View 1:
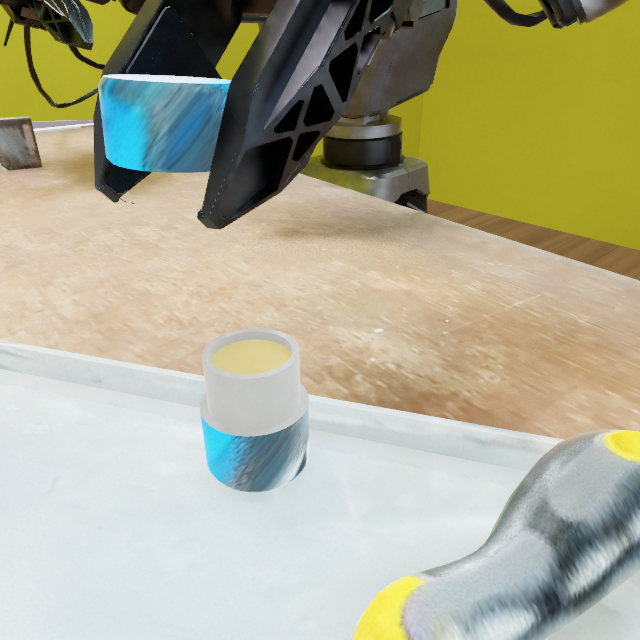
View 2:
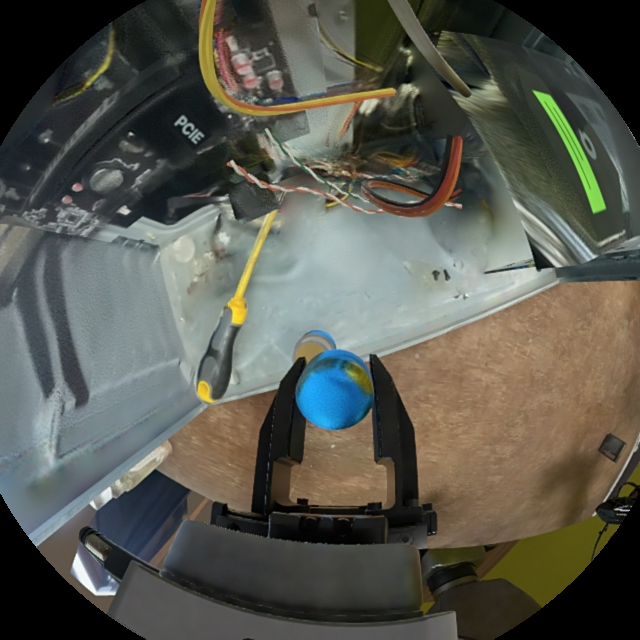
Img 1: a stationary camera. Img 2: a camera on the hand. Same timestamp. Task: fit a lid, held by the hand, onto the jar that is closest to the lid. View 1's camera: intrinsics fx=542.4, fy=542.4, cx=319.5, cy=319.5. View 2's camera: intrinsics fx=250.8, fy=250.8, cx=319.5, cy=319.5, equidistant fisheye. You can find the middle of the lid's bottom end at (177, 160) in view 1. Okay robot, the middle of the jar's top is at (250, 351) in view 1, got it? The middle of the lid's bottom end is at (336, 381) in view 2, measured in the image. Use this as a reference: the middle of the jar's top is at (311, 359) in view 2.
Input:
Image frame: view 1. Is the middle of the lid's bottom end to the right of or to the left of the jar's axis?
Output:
left
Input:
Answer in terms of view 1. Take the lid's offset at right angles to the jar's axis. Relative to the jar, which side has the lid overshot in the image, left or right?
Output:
Left
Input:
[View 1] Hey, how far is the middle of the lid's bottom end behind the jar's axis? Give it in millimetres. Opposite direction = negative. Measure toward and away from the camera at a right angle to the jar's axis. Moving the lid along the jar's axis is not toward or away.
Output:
+12.3
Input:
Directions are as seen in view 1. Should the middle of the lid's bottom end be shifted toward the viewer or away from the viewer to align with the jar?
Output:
toward
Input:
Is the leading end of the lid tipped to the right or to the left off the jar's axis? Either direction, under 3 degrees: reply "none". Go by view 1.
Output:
left
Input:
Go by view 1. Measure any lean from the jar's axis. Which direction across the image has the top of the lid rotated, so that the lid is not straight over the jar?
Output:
Right
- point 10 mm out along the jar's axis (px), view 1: (248, 319)
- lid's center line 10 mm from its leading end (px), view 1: (175, 117)
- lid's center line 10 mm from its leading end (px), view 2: (335, 390)
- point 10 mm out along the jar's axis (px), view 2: (309, 363)
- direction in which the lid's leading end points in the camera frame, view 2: [0.12, -0.15, 0.98]
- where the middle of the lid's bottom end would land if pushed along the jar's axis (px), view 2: (338, 357)
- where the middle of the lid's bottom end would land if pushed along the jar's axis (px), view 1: (199, 335)
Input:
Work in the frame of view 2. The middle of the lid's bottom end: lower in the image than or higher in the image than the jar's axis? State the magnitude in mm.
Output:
higher, 2.1 mm
